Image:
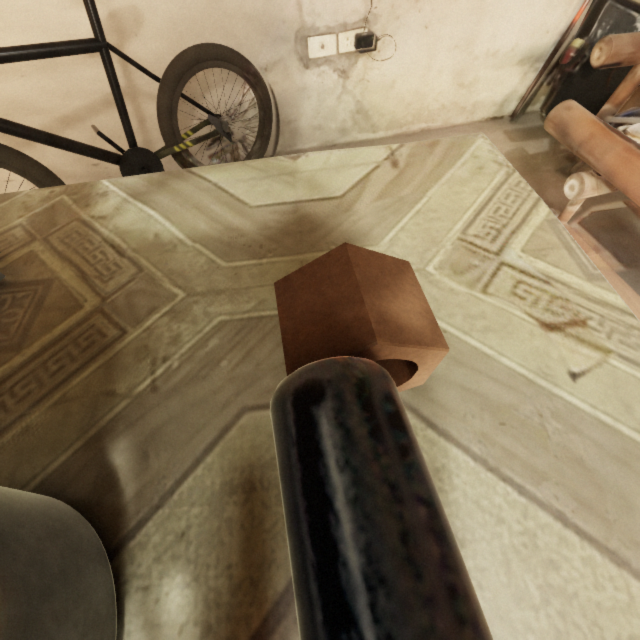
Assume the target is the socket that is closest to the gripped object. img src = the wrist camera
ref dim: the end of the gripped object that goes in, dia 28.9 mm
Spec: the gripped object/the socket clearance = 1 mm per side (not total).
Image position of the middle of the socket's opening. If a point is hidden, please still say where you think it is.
[365, 382]
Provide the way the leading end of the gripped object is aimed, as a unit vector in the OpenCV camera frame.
[-0.20, -0.81, 0.55]
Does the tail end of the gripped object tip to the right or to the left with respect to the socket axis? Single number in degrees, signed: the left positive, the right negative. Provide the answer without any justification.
-1
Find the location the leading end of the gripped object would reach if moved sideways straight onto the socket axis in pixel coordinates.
[367, 389]
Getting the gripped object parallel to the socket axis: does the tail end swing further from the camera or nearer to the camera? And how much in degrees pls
Further, 2°
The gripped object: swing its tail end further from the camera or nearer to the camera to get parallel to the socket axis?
Further
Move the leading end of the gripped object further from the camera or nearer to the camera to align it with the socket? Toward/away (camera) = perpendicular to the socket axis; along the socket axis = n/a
Further
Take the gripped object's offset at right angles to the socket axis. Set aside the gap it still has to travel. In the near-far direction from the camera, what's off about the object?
It's too near the camera.
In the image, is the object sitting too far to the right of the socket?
No
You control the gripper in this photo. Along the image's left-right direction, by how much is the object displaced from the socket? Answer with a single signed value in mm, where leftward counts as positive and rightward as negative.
+9.3 mm
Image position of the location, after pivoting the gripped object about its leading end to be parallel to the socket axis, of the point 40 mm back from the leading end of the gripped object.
[373, 593]
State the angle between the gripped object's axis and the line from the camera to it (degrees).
67°
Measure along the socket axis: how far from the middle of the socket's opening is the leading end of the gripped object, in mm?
1.9 mm
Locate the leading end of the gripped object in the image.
[326, 375]
